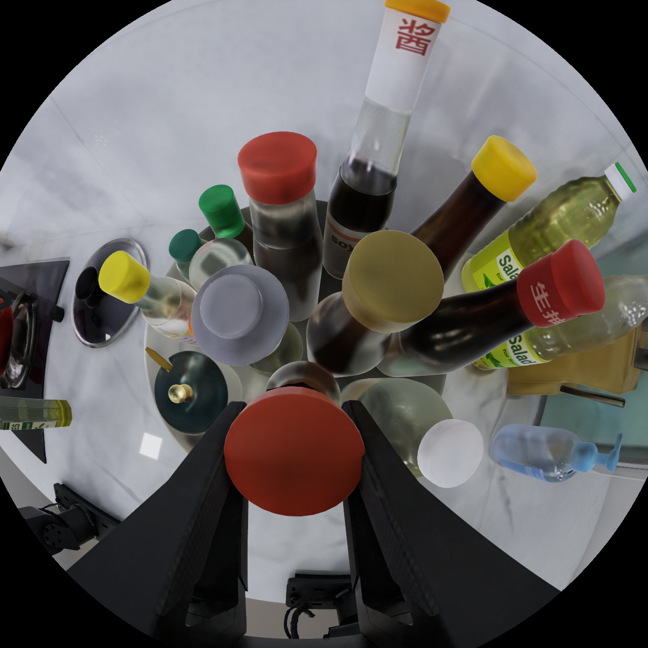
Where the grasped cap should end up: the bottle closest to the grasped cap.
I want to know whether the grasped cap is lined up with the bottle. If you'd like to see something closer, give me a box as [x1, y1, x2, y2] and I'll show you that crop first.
[210, 320, 400, 510]
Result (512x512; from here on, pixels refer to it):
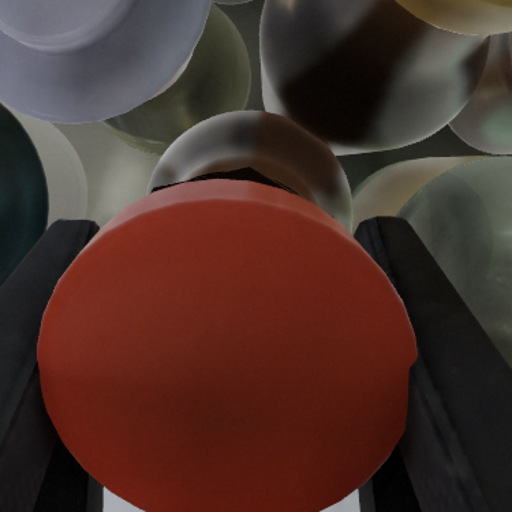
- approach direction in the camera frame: [-0.06, 0.23, 0.97]
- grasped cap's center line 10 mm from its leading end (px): [229, 369]
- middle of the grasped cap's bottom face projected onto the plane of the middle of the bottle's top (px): [228, 322]

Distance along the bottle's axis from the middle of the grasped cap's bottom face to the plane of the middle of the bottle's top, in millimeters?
Hard to tell from nearly end-on: probably 0 to 5 mm. A side view would settle it.
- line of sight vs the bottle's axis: 12°
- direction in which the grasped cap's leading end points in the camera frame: [-0.13, 0.11, 0.99]
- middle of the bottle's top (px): [229, 291]

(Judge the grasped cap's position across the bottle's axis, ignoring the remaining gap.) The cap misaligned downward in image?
Yes

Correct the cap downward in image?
No

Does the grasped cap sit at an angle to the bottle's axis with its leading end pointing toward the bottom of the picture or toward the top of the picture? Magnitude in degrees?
7° up

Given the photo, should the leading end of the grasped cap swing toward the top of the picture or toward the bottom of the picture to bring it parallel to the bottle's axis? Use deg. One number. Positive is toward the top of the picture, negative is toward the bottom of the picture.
-7

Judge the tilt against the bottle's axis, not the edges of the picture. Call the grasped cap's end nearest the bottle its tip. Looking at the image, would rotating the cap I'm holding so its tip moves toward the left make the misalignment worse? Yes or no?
Yes

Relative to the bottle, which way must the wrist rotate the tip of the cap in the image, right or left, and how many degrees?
Right, 4 degrees
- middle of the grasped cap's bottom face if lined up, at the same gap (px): [228, 295]
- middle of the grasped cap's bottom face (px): [227, 327]
